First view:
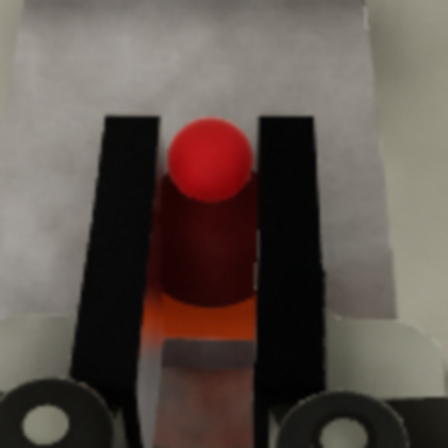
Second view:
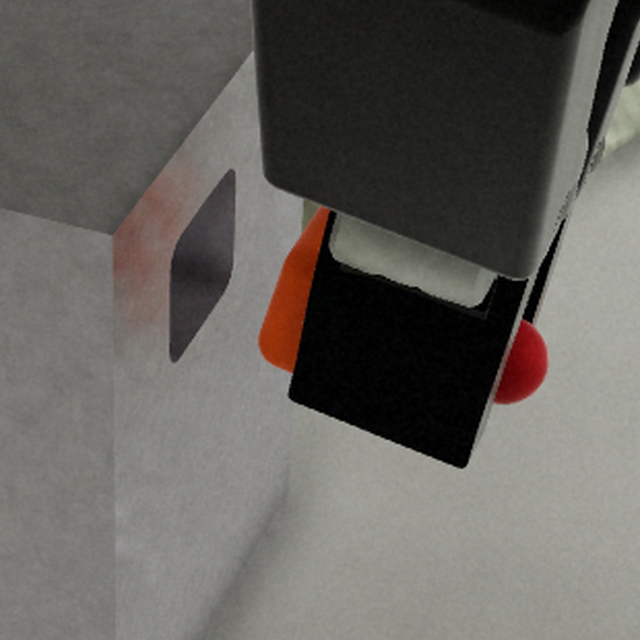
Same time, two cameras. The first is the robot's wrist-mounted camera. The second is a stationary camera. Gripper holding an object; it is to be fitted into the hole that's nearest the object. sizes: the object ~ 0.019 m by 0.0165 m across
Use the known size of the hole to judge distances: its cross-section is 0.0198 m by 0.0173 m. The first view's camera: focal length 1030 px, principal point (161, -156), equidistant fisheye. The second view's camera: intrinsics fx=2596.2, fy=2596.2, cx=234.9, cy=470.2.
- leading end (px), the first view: (212, 299)
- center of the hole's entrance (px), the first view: (214, 313)
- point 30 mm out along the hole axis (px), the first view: (213, 208)
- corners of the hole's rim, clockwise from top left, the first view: (147, 260), (284, 260), (286, 368), (141, 367)
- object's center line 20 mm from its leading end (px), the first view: (211, 195)
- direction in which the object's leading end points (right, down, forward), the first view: [0.04, 0.90, 0.43]
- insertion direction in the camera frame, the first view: [0.05, 0.77, 0.63]
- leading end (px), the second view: (292, 265)
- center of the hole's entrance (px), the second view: (203, 264)
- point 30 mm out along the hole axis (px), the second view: (454, 327)
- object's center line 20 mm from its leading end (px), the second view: (454, 338)
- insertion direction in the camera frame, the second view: [-0.93, -0.25, 0.27]
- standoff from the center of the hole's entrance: 10.6 mm
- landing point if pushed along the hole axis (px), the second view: (204, 243)
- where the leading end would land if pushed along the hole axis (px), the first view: (213, 331)
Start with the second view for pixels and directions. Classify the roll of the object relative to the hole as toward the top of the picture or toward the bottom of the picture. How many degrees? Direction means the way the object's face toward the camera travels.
1° up
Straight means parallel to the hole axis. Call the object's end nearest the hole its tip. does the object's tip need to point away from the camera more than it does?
yes
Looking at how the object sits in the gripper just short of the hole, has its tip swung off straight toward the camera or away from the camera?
Its tip has swung 9° toward the camera.
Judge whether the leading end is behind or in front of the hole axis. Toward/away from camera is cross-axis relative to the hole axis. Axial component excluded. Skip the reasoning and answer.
in front
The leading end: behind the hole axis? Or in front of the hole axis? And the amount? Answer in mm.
1.5 mm in front
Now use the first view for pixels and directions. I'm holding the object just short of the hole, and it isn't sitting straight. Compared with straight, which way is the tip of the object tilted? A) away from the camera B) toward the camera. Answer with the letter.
B
